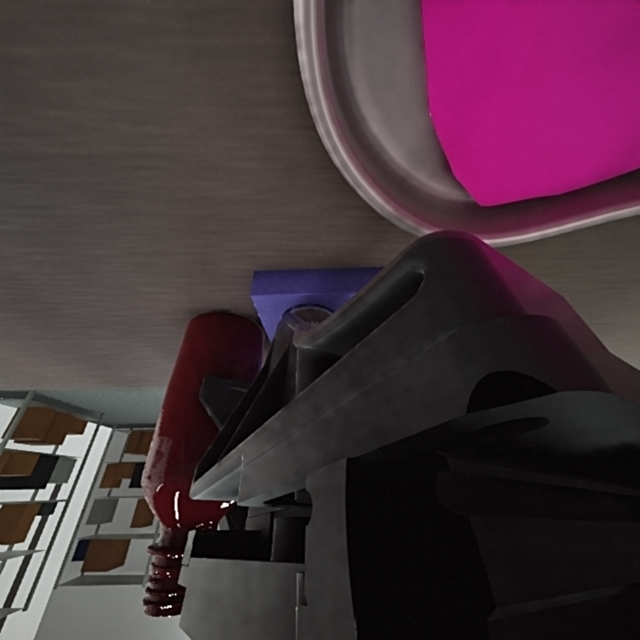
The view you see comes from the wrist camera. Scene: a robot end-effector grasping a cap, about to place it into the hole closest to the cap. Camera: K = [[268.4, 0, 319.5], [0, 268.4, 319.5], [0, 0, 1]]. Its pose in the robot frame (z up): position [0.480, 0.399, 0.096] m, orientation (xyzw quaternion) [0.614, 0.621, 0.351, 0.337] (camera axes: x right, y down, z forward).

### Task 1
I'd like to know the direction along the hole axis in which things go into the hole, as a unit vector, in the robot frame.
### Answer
[0.00, 0.00, -1.00]
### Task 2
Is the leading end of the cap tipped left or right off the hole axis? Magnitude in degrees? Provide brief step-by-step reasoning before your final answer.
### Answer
Leading end at (309, 324)
10 mm back along its center line: (309, 339)
If it were straight, that would be at (309, 341)
The difference has a component of 0.3 px right
At about 1.89 px/mm, that's 0.3 / 1.89 = 0.2 mm
Its back end leans asin(0.2 / 10) = 1° that way, so its leading end points left
Answer: 1° left
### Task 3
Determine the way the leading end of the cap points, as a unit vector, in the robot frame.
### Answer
[0.14, -0.02, -0.99]
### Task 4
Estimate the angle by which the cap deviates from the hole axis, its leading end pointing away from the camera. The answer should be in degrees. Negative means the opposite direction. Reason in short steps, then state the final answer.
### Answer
If it were straight, the cap would be seen about 59° from end-on
It's seen about 51° from end-on
Its back end leans 59 - 51 = 8° closer to the camera, so its leading end points farther from the camera
Answer: +8
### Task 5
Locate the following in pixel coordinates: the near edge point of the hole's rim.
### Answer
(309, 303)
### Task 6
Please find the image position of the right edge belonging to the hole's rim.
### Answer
(337, 319)
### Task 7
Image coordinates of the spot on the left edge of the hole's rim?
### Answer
(282, 319)
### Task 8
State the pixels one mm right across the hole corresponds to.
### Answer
1.8
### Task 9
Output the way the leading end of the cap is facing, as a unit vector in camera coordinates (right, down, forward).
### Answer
[-0.04, -0.77, 0.64]
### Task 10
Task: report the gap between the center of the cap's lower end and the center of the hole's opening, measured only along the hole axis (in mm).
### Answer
3.9
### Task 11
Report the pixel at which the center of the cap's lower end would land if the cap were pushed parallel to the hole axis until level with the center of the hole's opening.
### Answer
(309, 318)
